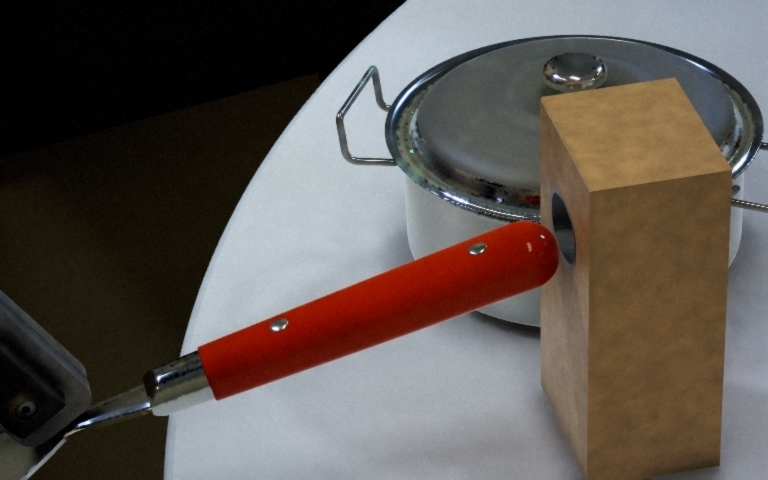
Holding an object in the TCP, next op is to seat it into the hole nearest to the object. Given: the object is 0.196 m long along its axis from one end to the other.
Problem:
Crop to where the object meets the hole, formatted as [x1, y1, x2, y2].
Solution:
[370, 130, 670, 430]
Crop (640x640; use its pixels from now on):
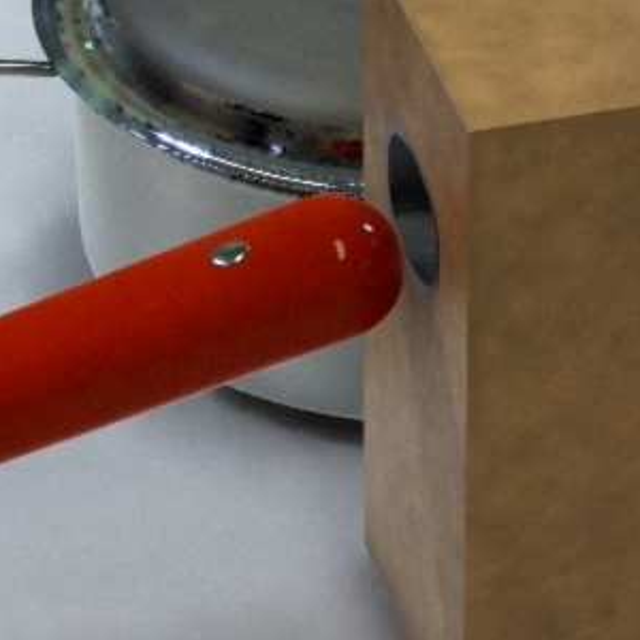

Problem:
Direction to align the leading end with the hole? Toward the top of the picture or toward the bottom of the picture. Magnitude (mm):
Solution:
up, 3.1 mm

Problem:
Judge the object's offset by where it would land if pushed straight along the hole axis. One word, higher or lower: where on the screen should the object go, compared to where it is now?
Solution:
higher

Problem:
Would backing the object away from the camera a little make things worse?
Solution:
Yes

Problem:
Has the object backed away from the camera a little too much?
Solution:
Yes

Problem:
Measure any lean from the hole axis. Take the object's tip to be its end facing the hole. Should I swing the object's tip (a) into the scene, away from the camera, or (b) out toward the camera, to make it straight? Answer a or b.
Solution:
a

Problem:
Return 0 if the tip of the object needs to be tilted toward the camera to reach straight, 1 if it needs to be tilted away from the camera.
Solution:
1

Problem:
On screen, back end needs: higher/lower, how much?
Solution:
Higher, 12°

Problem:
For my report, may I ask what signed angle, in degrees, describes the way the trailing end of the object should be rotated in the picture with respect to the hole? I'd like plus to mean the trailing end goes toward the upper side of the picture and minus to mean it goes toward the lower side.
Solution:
+12°

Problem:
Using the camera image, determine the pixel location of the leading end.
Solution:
[399, 240]

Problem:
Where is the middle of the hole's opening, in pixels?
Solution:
[411, 209]

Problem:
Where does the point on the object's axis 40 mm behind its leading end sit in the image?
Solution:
[60, 369]

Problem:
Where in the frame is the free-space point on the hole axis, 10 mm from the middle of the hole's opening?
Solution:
[323, 223]

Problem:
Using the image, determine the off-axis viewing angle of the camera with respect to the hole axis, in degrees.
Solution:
77 deg

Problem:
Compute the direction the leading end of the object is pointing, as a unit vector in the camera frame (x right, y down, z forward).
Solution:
[0.93, -0.35, 0.03]

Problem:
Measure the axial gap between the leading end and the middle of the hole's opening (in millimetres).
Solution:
1.4 mm

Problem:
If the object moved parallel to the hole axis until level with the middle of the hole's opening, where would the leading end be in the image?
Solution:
[411, 238]
